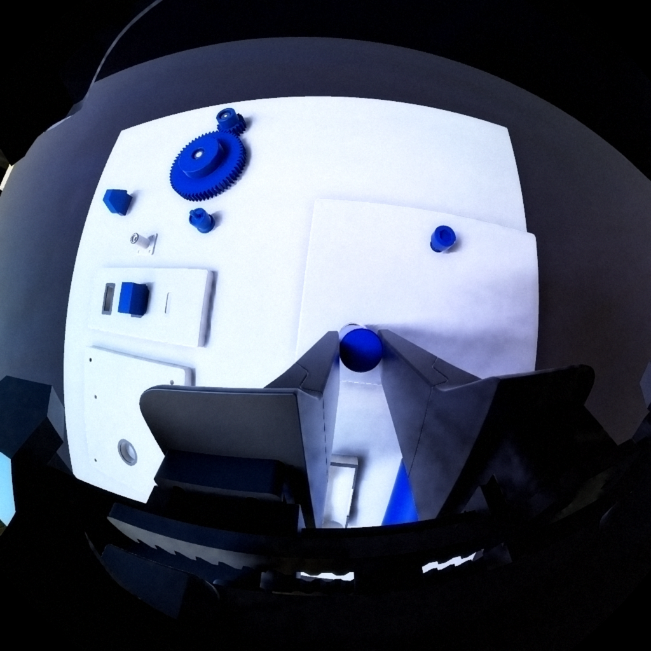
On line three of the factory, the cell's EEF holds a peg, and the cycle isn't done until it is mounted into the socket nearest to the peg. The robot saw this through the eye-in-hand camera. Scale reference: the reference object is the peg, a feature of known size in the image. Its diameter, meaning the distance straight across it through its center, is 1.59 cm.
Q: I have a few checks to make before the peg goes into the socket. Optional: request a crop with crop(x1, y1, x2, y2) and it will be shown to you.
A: crop(300, 280, 400, 380)
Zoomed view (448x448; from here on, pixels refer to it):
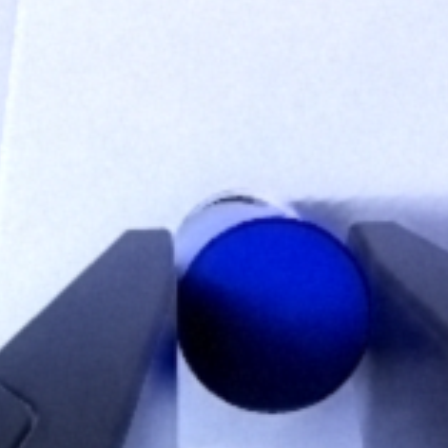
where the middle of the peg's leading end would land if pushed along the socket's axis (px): (230, 268)
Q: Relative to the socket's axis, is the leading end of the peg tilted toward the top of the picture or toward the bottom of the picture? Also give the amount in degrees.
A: up, 5°
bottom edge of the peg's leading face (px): (231, 335)
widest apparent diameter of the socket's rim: 139 px
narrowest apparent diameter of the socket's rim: 137 px
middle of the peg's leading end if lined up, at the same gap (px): (244, 257)
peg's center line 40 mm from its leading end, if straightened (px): (240, 266)
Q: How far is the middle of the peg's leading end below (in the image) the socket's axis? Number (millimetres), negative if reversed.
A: 1.3
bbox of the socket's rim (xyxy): [173, 188, 312, 326]
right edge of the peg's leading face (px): (298, 268)
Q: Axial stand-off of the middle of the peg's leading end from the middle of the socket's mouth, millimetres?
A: Hard to tell when looking along the axis: roughly 0 to 13 mm. A look from the side would help.
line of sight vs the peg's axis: 6°
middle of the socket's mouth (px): (243, 257)
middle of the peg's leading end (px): (231, 268)
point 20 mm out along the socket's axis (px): (248, 255)
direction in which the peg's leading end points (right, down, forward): [0.02, -0.03, 1.00]
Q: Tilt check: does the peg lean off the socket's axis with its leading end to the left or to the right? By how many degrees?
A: left, 3°
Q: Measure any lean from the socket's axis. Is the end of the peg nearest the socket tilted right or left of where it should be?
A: left
